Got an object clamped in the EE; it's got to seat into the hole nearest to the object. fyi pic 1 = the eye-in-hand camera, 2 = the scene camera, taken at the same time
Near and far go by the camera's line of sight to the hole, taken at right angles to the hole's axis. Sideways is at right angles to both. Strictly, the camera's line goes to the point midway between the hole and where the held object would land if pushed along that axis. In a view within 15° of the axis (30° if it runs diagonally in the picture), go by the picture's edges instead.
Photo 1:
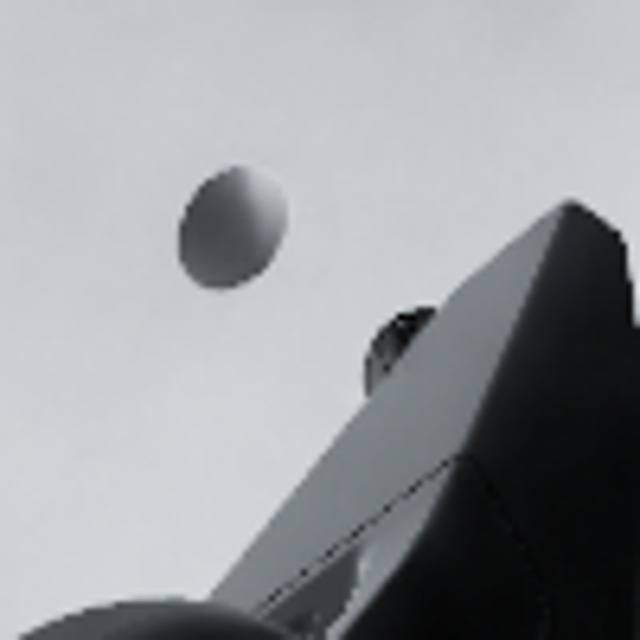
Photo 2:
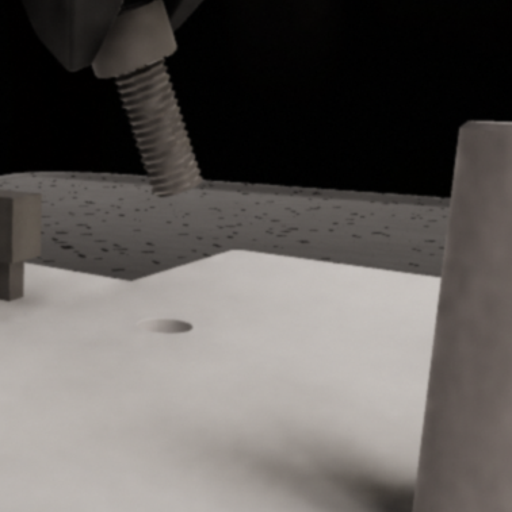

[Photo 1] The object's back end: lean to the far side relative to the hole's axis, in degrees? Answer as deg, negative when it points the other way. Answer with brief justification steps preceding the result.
Leading end at (419, 370)
10 mm back along its center line: (476, 391)
If it were straight, that would be at (515, 429)
The difference has a component of 43.7 px to the near side
At about 11.48 px/mm, that's 43.7 / 11.48 = 3.8 mm
Its back end leans asin(3.8 / 10) = 22° that way, so its leading end points to the far side
Answer: -22
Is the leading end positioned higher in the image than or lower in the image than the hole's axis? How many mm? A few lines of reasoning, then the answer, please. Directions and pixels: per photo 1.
Leading end at (419, 370), hole at (234, 228)
Gap along the axis ≈ 23.1 mm
Pushed straight in, it lands at (222, 247)
Its miss has a component of 22.5 px toward the bottom of the picture
Scale that way ≈ 14.42 px/mm
Offset = 22.5 / 14.42 = 1.6 mm
Answer: 1.6 mm lower
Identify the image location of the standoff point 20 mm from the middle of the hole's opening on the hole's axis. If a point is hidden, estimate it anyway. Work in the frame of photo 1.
(403, 332)
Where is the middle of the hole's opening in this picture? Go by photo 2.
(164, 324)
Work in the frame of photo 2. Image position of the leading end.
(177, 186)
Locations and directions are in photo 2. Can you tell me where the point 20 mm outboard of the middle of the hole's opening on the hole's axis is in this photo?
(171, 205)
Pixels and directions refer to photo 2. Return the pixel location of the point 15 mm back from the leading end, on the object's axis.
(147, 96)
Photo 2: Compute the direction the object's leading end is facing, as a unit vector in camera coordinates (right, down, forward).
[0.34, 0.88, 0.33]
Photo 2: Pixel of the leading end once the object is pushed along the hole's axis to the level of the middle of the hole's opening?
(170, 327)
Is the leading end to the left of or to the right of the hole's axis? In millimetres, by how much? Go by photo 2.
0.9 mm right
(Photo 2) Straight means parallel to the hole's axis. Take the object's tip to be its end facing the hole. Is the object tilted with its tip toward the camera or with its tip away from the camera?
It's tilted 10° with its tip away from the camera.
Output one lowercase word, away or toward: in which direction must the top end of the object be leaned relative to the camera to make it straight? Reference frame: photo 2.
away
